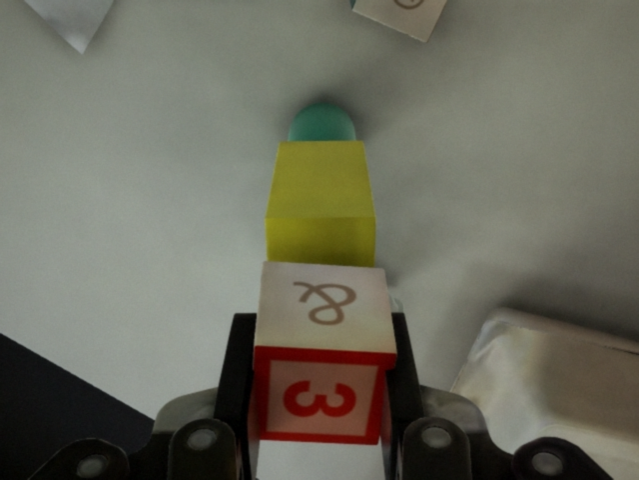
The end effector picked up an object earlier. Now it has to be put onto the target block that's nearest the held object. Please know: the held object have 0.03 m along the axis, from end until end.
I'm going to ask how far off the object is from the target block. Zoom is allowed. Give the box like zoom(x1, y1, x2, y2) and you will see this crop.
zoom(180, 120, 510, 450)
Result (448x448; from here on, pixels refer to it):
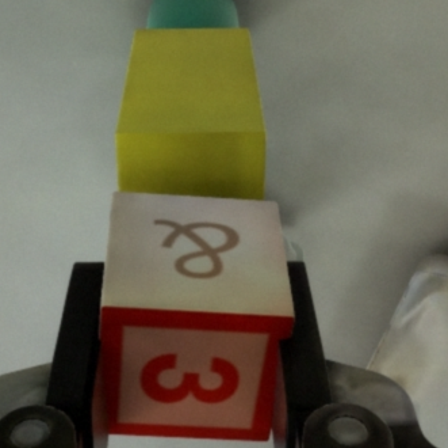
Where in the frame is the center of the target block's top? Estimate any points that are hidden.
(191, 198)
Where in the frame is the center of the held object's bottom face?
(188, 258)
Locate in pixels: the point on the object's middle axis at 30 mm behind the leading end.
(190, 379)
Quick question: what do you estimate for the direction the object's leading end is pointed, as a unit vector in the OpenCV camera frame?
[-0.01, -0.57, 0.82]
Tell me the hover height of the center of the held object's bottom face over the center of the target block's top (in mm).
9 mm
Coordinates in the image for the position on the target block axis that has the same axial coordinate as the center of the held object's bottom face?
(191, 223)
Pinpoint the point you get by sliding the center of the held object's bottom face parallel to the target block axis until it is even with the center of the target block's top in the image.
(188, 232)
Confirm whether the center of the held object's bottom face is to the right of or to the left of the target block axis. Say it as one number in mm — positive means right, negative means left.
0
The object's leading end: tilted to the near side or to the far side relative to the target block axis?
near side
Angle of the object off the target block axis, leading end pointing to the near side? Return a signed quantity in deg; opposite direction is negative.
7
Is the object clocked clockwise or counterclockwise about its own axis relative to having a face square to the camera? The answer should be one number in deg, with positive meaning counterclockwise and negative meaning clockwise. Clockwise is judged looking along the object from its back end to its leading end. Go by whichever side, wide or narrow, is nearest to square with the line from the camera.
-6
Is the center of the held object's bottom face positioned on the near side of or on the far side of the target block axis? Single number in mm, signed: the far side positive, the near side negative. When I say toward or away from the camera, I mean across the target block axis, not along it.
8
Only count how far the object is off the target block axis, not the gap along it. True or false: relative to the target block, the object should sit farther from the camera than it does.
False
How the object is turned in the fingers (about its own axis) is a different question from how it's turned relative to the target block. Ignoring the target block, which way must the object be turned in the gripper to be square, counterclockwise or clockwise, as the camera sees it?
It must be turned counterclockwise in the gripper.
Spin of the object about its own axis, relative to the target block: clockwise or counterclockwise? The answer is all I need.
clockwise
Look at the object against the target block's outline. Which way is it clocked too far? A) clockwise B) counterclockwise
A
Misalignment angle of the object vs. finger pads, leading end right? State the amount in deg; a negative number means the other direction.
0
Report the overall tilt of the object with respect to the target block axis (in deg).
7°
